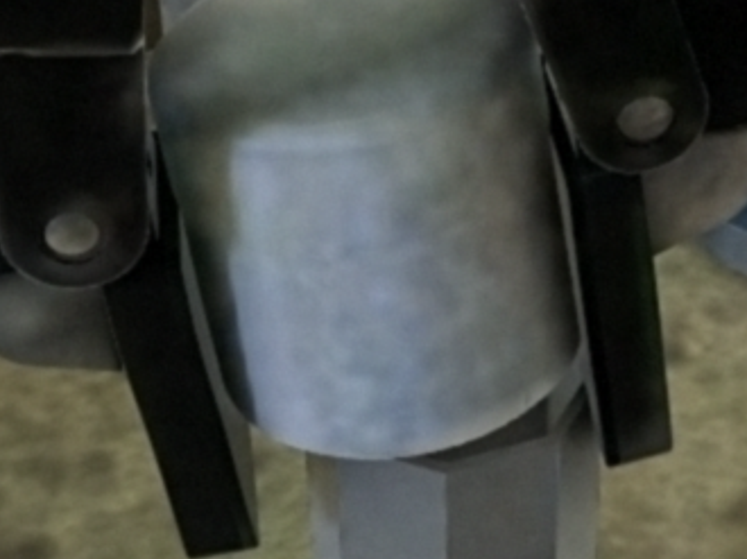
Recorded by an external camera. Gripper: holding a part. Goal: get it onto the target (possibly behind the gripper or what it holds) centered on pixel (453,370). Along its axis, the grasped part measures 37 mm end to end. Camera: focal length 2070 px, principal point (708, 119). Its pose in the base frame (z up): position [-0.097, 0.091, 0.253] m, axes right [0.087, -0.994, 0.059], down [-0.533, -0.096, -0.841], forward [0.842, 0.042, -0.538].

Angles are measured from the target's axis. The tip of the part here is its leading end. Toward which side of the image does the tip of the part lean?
Right
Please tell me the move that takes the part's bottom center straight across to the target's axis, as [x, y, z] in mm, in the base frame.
[3.2, -4.1, 0.0]
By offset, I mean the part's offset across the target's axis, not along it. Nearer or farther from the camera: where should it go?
farther
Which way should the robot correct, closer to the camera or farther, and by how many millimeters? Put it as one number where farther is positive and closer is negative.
+2.2 mm
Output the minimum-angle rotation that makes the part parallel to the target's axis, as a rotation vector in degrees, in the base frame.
[7, 1, 0]
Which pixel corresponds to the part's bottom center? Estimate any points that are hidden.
(406, 350)
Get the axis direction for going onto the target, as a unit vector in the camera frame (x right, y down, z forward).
[-0.06, 0.84, 0.54]
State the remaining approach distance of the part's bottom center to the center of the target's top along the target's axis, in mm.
4.6 mm
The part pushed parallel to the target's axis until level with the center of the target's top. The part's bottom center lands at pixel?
(407, 386)
